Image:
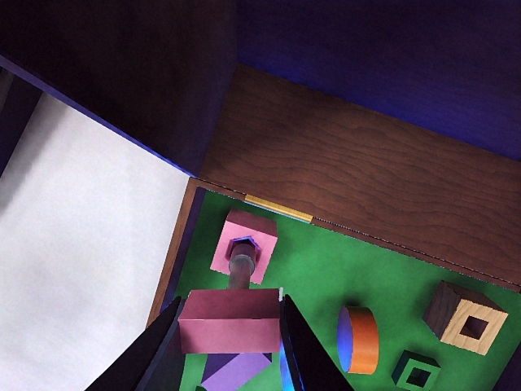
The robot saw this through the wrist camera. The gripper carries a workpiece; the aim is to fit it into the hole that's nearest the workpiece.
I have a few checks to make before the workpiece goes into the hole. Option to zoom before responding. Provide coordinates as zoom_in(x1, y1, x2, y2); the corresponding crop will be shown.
zoom_in(180, 200, 280, 300)
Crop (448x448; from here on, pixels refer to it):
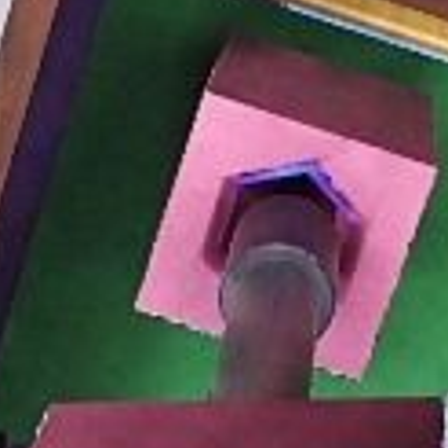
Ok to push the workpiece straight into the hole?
Yes. It's lined up and straight, so guide it straight in.
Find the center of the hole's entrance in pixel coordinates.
(284, 240)
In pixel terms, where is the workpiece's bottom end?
(286, 244)
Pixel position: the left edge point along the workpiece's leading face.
(233, 235)
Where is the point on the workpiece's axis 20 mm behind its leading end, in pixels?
(272, 328)
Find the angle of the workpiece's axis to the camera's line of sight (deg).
23
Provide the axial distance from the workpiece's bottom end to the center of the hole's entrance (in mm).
1.0
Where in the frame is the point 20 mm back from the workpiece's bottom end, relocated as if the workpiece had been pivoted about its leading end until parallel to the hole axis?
(271, 330)
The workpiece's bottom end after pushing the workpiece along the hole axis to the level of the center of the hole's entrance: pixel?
(287, 241)
